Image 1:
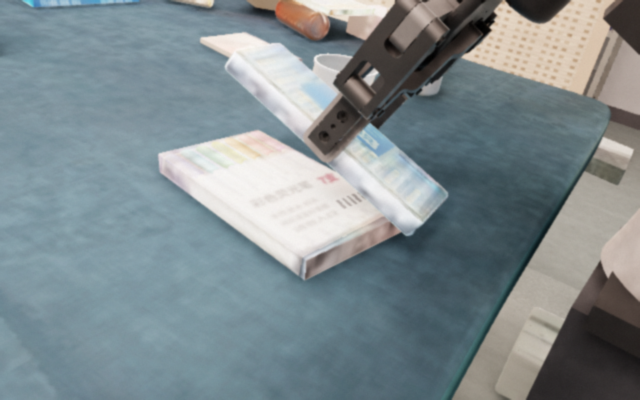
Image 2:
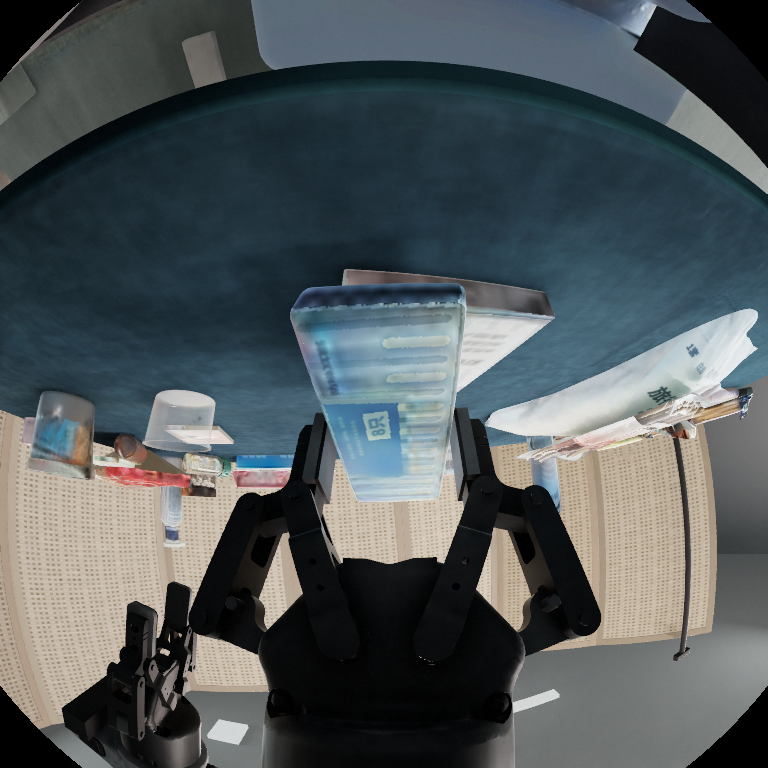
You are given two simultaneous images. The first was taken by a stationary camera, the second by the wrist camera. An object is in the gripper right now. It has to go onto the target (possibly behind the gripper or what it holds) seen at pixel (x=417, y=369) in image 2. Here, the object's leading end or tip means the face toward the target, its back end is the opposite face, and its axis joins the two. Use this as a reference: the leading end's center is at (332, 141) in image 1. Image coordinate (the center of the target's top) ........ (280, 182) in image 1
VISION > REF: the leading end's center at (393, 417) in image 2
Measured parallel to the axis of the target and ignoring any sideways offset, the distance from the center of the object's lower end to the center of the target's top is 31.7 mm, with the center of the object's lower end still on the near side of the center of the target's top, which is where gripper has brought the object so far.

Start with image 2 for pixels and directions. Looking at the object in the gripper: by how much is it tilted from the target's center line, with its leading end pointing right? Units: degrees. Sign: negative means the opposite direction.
1.9
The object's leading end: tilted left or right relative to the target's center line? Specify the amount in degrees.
Right, 1.9°
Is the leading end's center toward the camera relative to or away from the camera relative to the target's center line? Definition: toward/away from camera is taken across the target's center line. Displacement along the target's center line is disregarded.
Toward
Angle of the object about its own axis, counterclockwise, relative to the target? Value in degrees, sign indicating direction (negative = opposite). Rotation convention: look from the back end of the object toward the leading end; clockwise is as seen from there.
15.5
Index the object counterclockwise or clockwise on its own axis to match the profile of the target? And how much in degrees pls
Clockwise, 15.5°
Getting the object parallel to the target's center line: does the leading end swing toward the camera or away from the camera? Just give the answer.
Toward
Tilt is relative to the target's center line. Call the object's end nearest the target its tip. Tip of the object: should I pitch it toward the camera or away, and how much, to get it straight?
Toward, 23.6°
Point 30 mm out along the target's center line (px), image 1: (287, 138)
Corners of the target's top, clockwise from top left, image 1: (151, 152), (262, 128), (410, 211), (306, 260)
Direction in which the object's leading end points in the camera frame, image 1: [-0.53, 0.66, 0.52]
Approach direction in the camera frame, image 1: [-0.18, 0.86, 0.47]
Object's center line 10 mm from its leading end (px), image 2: (393, 434)
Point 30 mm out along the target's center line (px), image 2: (423, 420)
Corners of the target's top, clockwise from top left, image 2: (349, 298), (557, 317), (447, 402), (327, 403)
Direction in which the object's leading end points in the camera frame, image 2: [0.00, -0.74, 0.67]
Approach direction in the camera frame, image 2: [-0.07, -0.94, 0.32]
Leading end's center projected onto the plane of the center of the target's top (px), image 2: (388, 356)
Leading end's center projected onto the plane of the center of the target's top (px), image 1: (323, 186)
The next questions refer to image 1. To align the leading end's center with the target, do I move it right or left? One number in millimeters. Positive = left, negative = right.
27
